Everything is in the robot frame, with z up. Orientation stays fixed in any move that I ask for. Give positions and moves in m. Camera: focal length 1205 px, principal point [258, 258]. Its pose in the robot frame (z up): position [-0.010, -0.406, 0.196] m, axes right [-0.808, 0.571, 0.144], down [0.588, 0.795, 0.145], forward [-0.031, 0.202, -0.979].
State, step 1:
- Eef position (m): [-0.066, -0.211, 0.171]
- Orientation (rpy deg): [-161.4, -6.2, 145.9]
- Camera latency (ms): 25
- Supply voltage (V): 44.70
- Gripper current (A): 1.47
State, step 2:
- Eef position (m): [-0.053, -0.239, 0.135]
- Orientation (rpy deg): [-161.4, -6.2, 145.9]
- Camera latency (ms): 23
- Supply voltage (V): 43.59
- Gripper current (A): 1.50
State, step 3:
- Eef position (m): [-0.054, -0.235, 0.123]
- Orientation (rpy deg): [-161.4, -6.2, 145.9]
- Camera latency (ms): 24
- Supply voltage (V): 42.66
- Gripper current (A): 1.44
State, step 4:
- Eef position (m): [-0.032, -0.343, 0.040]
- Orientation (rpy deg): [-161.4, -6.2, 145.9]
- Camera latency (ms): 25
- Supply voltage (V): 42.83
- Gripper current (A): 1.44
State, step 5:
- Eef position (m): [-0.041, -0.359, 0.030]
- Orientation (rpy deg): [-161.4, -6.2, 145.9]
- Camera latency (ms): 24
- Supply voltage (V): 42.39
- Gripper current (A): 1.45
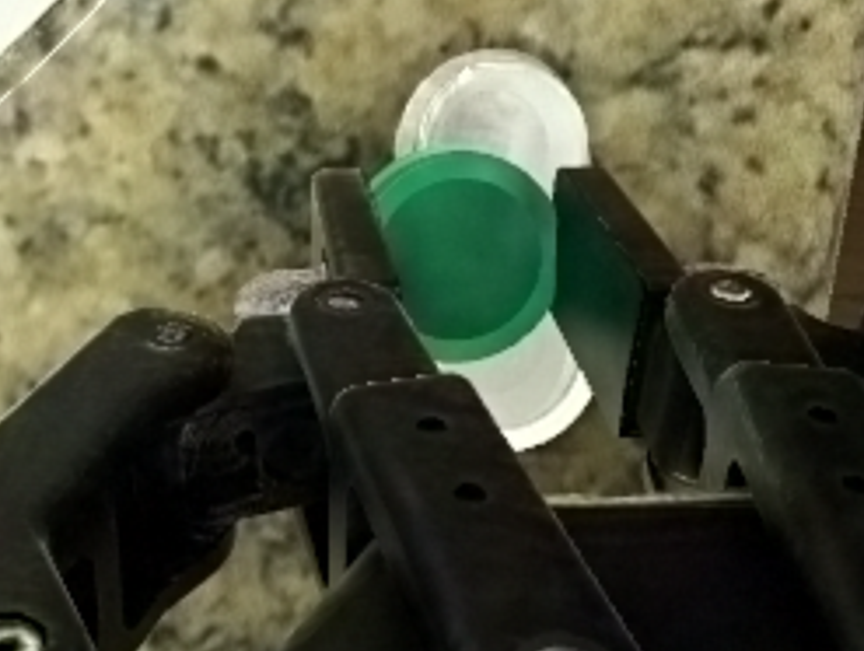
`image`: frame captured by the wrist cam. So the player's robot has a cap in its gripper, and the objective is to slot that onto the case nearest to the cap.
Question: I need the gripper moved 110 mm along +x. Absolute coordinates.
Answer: [0.069, -0.359, 0.030]
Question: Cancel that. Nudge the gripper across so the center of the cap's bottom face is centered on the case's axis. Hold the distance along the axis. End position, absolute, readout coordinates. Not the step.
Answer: [-0.059, -0.363, 0.030]
